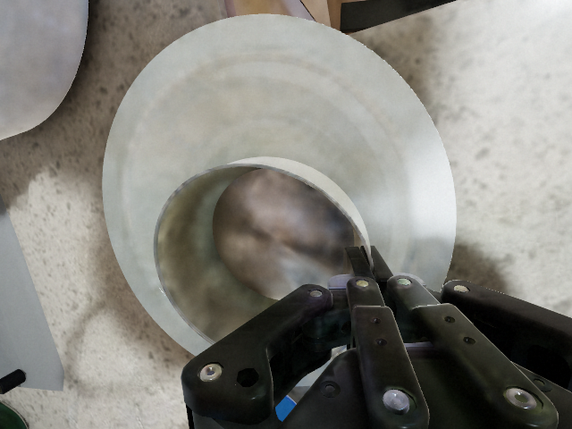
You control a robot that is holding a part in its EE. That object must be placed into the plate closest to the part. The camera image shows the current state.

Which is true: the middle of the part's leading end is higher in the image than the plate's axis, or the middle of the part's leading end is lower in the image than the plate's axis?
lower
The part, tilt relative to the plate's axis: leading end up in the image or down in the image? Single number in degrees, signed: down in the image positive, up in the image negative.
-9
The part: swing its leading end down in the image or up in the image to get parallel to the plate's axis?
down
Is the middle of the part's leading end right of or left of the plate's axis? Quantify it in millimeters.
23.5 mm right
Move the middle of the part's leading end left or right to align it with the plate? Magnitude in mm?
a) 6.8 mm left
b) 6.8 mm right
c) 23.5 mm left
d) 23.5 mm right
c
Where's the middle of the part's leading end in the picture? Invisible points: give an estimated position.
[279, 239]
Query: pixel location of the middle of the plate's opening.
[249, 221]
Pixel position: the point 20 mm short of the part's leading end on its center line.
[269, 255]
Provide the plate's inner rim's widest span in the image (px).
333
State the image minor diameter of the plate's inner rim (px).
299
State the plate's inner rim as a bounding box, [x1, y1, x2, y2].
[118, 42, 425, 368]
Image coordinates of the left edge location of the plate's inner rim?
[118, 210]
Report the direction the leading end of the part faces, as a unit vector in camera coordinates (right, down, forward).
[0.26, -0.37, 0.89]
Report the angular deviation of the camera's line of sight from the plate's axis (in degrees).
28
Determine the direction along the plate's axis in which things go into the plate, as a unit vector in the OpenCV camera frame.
[0.31, -0.22, 0.92]
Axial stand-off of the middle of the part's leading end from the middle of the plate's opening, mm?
9.2 mm
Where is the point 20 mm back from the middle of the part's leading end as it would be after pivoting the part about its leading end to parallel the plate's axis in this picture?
[267, 249]
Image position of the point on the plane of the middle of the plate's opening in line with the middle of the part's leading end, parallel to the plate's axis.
[284, 234]
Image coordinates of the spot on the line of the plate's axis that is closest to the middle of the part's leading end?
[243, 225]
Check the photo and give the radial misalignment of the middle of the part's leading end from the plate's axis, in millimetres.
24.4
